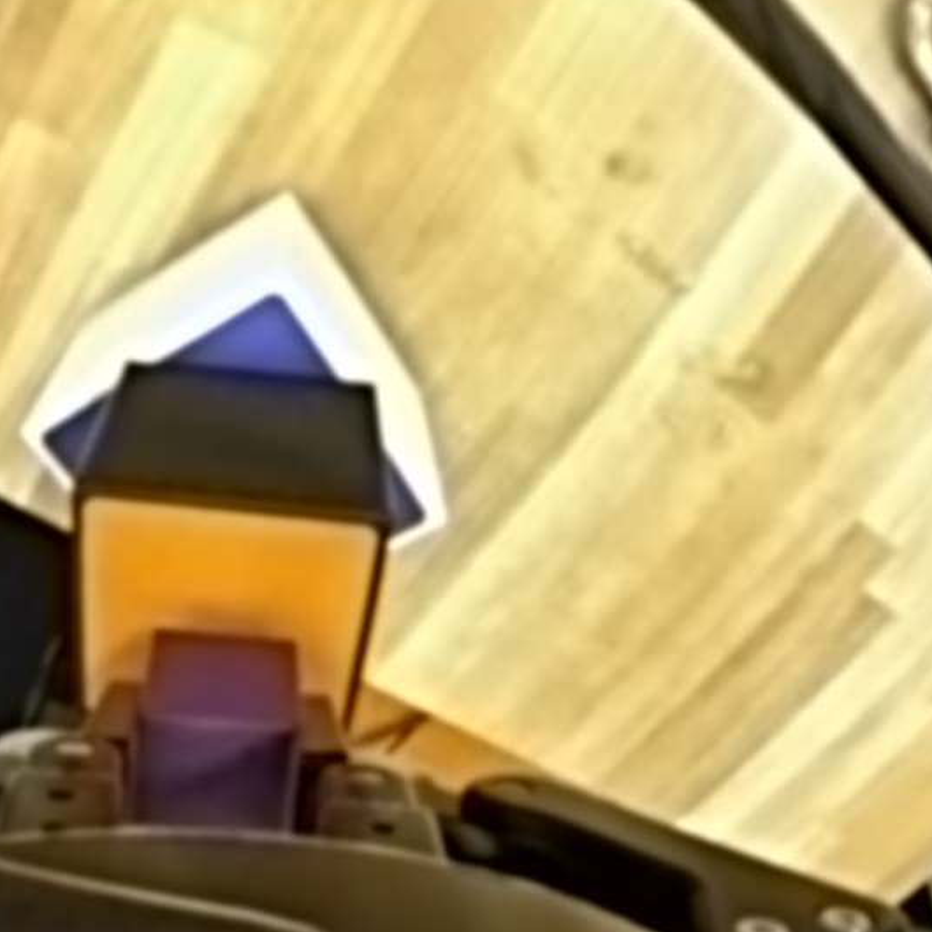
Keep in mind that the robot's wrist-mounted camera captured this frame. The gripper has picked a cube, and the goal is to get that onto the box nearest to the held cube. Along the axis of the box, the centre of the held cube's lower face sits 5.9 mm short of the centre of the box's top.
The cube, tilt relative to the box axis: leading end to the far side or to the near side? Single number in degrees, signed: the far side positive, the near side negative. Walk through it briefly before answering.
If it were straight, the cube would be seen about 43° from end-on
It's seen about 37° from end-on
Its back end leans 43 - 37 = 6° to the near side, so its leading end points to the far side
Answer: 6

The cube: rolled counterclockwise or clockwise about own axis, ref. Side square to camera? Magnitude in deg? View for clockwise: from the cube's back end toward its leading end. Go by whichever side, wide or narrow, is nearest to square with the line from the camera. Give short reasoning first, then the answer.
Across its leading end, its midline runs from (147, 682) to (287, 695)
Square to the camera, that would run from (147, 686) to (288, 691)
So it's rolled about 4° clockwise
Answer: clockwise, 4°

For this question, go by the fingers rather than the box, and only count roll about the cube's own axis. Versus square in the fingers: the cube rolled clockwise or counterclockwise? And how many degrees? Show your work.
Across its leading end, its midline runs from (147, 682) to (287, 695)
Square in the fingers, that would run from (147, 684) to (288, 693)
So it's rolled about 2° clockwise
Answer: clockwise, 2°

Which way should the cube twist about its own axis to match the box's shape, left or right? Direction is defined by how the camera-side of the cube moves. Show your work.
Across its leading end, its midline runs from (147, 682) to (287, 695)
Matched to the box, that would run from (147, 684) to (288, 694)
So it's rolled about 2° right
Answer: left

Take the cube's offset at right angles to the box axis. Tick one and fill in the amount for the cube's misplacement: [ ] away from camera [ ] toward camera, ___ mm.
Away from camera, 9.0 mm

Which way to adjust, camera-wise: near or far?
Near.

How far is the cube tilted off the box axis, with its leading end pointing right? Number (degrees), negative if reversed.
-3

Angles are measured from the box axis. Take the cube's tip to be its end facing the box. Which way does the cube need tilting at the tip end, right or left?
Right

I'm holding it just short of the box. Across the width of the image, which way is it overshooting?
To the right.

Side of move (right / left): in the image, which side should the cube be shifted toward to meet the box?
Left

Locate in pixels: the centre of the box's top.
(220, 629)

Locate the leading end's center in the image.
(217, 689)

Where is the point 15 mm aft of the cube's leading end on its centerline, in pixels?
(215, 742)

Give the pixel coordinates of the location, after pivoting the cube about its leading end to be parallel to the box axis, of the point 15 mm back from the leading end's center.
(209, 749)

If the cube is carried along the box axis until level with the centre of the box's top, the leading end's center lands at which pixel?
(220, 667)
